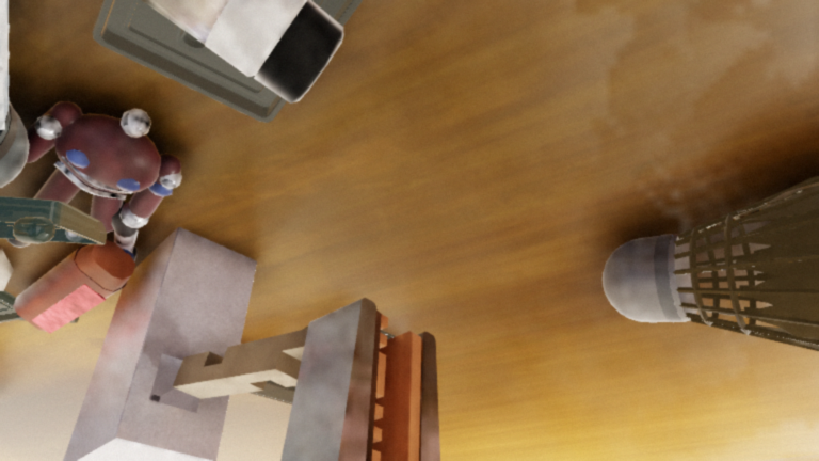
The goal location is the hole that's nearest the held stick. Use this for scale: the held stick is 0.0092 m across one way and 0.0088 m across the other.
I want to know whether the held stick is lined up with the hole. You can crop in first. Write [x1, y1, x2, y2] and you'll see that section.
[110, 290, 280, 460]
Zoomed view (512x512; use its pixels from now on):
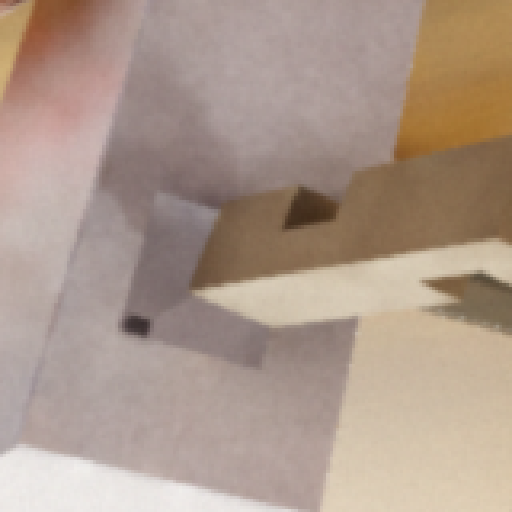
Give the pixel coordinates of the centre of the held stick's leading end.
[247, 264]
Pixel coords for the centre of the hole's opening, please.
[208, 280]
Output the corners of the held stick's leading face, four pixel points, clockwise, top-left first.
[223, 201], [305, 239], [271, 327], [186, 291]
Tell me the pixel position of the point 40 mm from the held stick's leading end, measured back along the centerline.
[484, 221]
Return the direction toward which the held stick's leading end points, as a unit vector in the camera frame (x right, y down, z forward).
[-0.71, 0.24, 0.66]
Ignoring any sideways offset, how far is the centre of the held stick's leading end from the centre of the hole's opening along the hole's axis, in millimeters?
2.1 mm
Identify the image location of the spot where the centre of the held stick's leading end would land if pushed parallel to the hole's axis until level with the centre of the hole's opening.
[237, 270]
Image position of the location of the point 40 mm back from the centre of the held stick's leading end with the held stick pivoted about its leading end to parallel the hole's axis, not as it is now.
[470, 128]
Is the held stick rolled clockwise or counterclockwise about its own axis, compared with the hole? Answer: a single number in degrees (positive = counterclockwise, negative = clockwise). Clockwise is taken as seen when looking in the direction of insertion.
-4.2
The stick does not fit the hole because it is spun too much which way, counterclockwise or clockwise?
clockwise
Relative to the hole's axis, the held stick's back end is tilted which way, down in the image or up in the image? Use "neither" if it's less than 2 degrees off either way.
Down
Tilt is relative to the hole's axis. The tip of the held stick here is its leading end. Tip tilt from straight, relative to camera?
4.2° away from the camera.
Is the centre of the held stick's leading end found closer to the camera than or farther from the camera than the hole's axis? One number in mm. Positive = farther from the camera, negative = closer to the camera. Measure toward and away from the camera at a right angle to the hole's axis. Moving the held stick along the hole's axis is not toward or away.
2.9
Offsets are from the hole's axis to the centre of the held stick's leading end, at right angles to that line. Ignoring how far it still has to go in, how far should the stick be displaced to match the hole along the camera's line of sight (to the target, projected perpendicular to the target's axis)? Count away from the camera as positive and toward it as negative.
-2.9 mm
